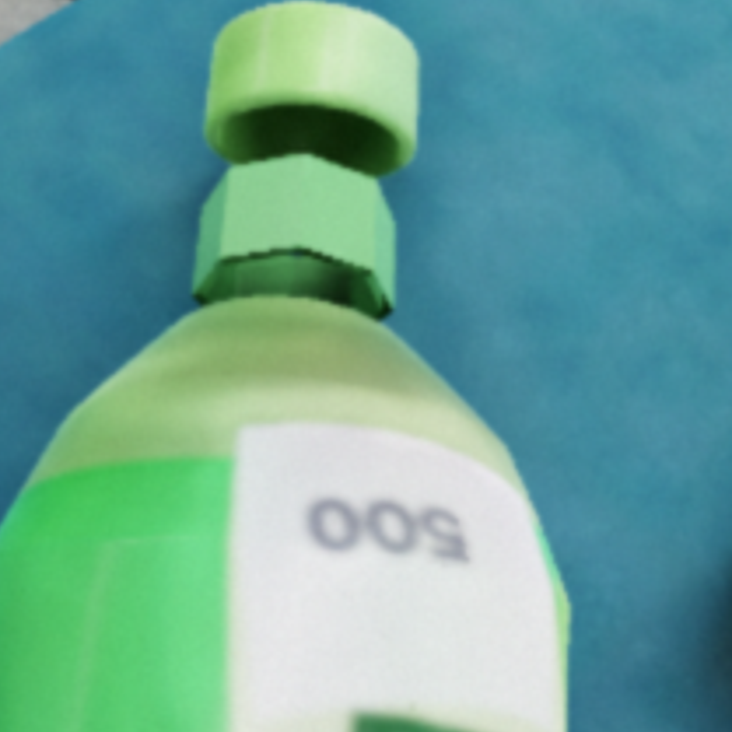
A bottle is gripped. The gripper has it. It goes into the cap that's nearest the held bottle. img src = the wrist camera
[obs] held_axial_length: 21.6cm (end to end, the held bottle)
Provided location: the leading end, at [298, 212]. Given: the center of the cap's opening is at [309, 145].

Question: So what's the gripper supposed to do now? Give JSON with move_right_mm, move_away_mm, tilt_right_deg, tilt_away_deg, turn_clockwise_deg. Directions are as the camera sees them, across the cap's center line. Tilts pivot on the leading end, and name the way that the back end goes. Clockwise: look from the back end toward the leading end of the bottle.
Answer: {"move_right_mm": 0.7, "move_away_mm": 5.7, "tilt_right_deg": -1, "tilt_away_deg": 15, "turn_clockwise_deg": 0}
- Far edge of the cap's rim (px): [306, 180]
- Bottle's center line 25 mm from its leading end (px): [287, 377]
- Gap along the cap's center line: 13.1 mm
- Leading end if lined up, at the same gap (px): [302, 227]
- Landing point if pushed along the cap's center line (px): [306, 128]
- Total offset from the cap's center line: 5.7 mm
